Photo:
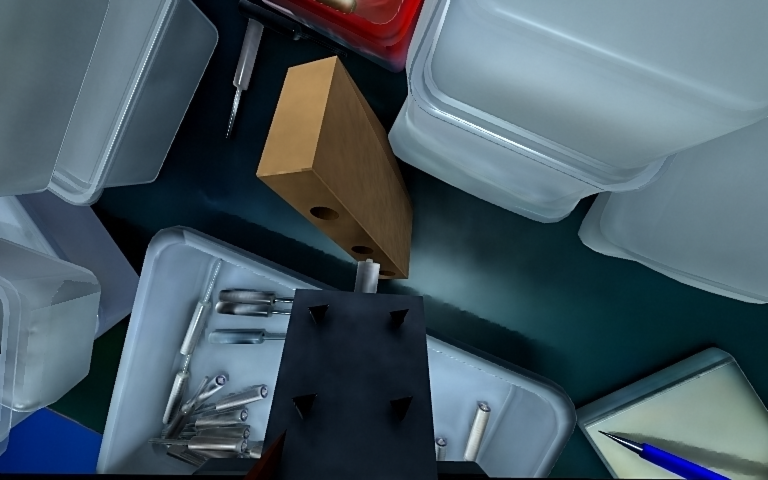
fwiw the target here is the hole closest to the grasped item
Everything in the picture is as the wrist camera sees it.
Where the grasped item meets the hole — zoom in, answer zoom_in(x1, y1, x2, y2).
zoom_in(320, 220, 420, 320)
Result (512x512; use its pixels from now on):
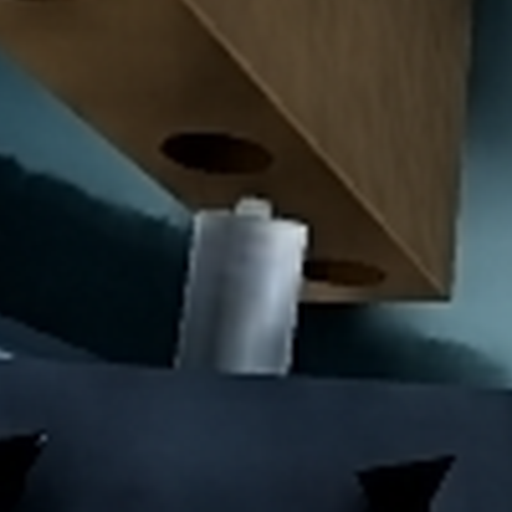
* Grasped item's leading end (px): (255, 198)
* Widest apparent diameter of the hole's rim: 115 px
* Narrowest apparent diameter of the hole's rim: 39 px
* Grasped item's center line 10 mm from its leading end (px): (240, 304)
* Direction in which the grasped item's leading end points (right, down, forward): [0.13, -0.98, 0.13]
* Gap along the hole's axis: 5.5 mm
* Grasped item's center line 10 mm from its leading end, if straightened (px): (242, 301)
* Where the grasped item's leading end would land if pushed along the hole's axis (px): (261, 144)

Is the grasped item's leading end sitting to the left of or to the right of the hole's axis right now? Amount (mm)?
4.2 mm right

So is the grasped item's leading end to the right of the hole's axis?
Yes

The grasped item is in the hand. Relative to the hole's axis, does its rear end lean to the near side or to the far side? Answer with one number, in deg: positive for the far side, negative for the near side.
15

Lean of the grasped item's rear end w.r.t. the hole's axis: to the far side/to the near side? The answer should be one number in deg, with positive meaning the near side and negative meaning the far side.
-15

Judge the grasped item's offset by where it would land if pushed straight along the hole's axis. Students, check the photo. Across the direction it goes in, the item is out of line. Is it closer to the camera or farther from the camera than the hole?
Closer

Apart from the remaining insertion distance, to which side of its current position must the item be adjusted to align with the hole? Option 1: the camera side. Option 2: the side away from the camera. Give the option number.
2

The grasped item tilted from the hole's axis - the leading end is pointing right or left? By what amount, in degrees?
1° right
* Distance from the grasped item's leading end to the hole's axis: 6.1 mm
